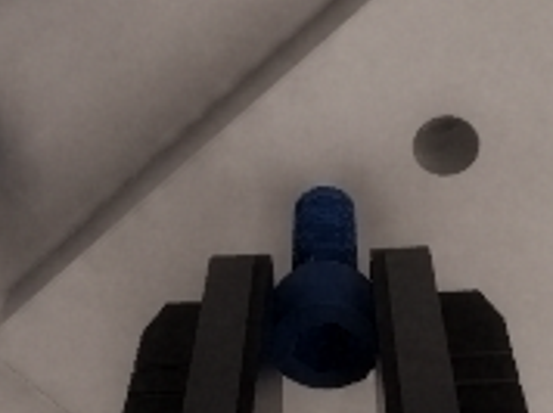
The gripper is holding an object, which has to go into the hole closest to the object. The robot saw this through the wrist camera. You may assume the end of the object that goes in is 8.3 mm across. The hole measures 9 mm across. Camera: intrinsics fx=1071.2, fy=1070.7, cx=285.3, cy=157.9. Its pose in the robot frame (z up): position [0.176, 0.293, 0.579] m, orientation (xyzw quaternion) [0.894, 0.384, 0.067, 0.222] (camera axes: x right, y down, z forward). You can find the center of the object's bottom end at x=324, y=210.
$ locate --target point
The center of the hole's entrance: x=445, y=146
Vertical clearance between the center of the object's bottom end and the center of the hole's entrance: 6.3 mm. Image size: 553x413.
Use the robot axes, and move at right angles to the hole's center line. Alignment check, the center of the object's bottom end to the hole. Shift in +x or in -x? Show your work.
Move right ≈ 17.1 mm, along [0.62, 0.78, 0.00]
Move away from the camera ≈ -5.2 mm, along [0.78, -0.62, 0.00]
x: 17.1 × 0.62 + -5.2 × 0.78 = 6.5 mm
Final answer: +x
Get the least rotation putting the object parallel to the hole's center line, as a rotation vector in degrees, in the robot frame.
[-2, -3, 0]
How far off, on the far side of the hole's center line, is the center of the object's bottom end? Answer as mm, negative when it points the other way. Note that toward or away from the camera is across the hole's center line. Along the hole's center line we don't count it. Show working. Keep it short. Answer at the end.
Leading end at x=324, y=210, hole at x=445, y=146
Gap along the axis ≈ 6.3 mm
Pushed straight in, it lands at x=325, y=188
Its miss has a component of 33.3 px away from the camera
Scale that way ≈ 6.39 px/mm
Offset = 33.3 / 6.39 = 5.2 mm
Final answer: +5.2
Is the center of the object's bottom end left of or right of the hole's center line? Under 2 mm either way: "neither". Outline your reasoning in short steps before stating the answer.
Leading end at x=324, y=210, hole at x=445, y=146
Gap along the axis ≈ 6.3 mm
Pushed straight in, it lands at x=325, y=188
Its miss has a component of 123.1 px left
Scale that way ≈ 7.21 px/mm
Offset = 123.1 / 7.21 = 17.1 mm
Final answer: left
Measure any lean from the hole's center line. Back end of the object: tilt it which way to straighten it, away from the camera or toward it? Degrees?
Toward the camera, 4°
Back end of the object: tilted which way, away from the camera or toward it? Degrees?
Away from the camera, 4°
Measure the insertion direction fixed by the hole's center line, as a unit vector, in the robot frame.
[0.00, 0.00, -1.00]
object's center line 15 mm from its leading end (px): x=323, y=276
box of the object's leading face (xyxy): [294, 184, 355, 235]
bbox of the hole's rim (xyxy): [413, 116, 478, 175]
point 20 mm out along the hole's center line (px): x=459, y=219
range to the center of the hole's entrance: 14.9 cm
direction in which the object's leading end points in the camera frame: [0.04, -0.51, 0.86]
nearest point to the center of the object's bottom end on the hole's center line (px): x=449, y=167
